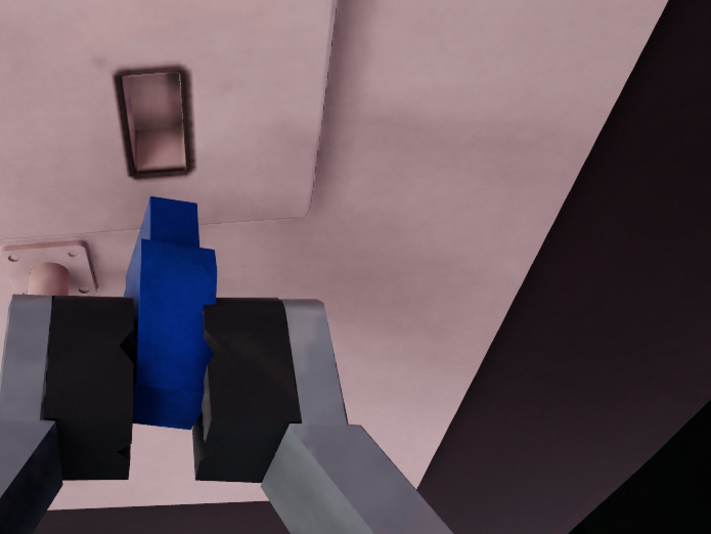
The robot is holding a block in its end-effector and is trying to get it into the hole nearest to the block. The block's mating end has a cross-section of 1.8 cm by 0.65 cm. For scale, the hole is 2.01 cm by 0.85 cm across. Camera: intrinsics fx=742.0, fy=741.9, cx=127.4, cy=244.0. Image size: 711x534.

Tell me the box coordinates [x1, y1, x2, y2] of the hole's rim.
[120, 71, 186, 175]
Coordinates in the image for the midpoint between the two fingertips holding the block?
(162, 312)
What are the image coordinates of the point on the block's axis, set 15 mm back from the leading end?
(161, 333)
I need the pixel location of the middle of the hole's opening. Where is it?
(155, 126)
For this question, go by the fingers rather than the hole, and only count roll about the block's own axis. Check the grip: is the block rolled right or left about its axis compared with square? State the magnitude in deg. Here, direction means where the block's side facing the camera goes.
9 deg right
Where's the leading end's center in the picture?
(159, 241)
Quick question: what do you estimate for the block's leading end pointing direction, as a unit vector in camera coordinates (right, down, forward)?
[0.01, -0.77, 0.64]
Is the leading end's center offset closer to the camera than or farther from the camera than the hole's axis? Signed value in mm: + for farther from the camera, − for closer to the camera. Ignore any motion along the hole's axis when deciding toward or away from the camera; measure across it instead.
+3
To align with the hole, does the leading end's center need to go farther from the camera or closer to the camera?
closer
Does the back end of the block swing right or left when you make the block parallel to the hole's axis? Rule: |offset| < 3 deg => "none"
none
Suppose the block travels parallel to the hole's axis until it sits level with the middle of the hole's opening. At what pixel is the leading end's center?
(155, 141)
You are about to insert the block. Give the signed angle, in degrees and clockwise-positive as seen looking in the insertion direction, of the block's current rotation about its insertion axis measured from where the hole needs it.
+17°
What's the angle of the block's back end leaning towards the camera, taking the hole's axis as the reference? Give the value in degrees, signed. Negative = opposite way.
0
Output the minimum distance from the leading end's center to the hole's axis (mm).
3
